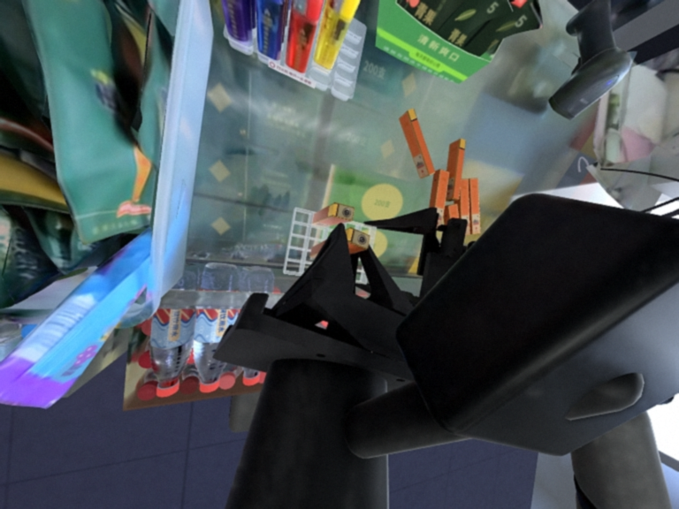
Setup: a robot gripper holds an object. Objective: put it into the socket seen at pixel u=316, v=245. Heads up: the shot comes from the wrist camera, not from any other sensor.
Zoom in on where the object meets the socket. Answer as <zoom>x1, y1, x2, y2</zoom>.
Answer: <zoom>280, 200, 380, 300</zoom>
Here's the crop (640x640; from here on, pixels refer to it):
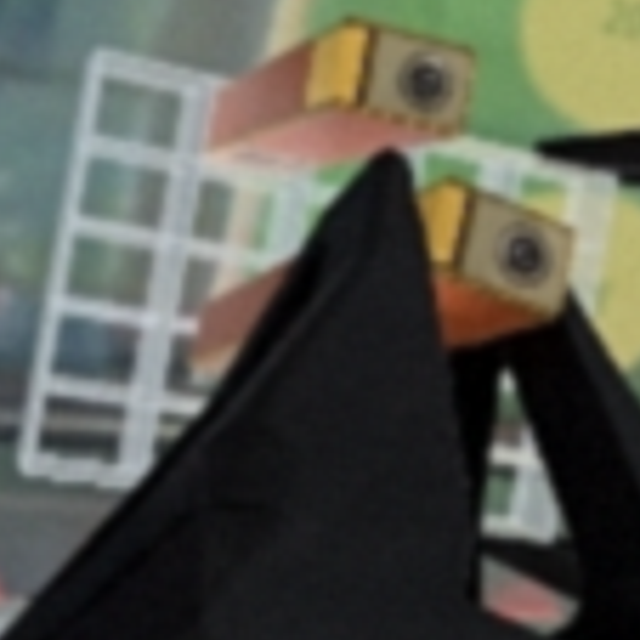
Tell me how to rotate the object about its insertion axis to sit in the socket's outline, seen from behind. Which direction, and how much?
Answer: Counterclockwise, 8.8 degrees
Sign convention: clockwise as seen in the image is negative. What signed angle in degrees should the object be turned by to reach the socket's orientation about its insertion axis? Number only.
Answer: 8.8
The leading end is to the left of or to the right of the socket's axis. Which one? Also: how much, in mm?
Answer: 1.1 mm left
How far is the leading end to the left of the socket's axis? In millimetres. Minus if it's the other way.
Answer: +1.1
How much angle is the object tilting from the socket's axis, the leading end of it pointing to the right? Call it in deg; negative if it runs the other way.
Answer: -6.9
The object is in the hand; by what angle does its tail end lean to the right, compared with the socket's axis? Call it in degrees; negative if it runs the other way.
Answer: +6.9
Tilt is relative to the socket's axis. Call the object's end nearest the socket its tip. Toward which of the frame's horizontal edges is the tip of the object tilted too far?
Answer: Toward the bottom edge
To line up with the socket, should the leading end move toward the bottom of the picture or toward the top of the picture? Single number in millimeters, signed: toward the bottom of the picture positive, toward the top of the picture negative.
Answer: -9.1
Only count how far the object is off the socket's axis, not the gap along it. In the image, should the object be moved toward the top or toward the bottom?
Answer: Top
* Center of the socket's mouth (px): x=235, y=293
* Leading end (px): x=243, y=350
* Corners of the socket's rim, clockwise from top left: x=188, y=245, x=293, y=266, x=280, y=340, x=175, y=322
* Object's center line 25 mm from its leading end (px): x=304, y=327
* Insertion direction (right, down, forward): [-0.34, -0.06, 0.94]
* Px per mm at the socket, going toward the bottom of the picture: 5.9
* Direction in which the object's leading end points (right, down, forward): [-0.44, 0.14, 0.89]
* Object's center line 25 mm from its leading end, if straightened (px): x=285, y=361
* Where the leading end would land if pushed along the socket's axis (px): x=229, y=347
